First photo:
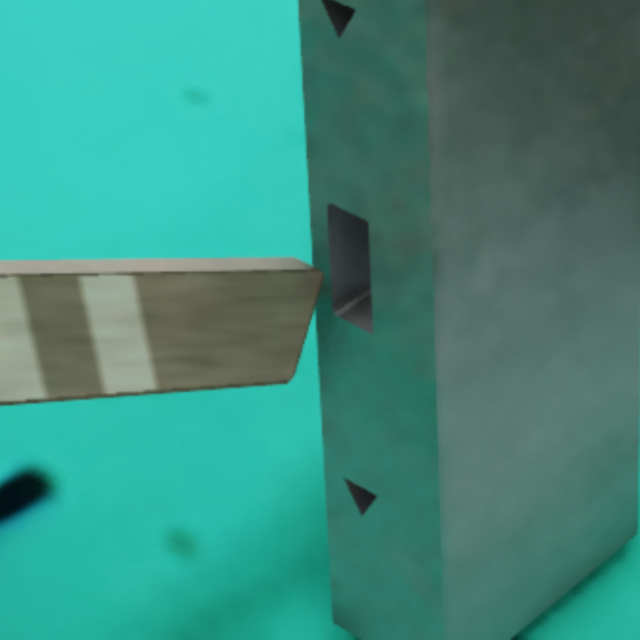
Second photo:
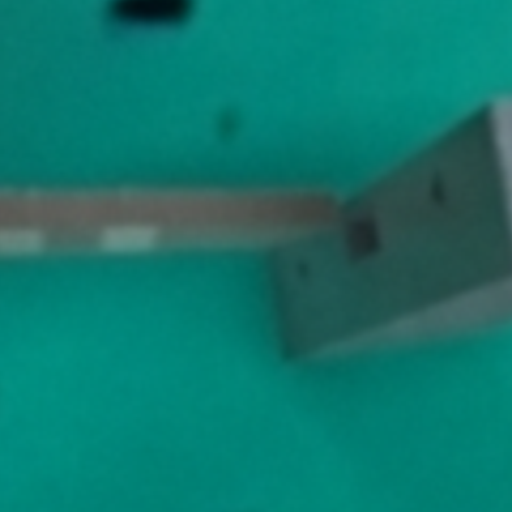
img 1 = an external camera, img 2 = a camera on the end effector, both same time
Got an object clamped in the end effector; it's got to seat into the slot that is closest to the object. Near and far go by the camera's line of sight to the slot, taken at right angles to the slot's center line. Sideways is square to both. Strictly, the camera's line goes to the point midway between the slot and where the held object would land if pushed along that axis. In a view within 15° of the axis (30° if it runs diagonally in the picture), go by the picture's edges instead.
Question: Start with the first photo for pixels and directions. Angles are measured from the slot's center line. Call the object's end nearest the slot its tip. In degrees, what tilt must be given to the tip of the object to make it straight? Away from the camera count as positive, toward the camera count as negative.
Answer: -20°

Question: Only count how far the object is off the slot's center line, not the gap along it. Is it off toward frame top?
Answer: No

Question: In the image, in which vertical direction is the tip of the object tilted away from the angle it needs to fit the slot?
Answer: Down

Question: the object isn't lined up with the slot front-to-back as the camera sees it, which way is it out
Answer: back, away from the camera

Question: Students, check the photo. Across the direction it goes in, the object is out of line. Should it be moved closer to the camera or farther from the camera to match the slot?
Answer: Closer
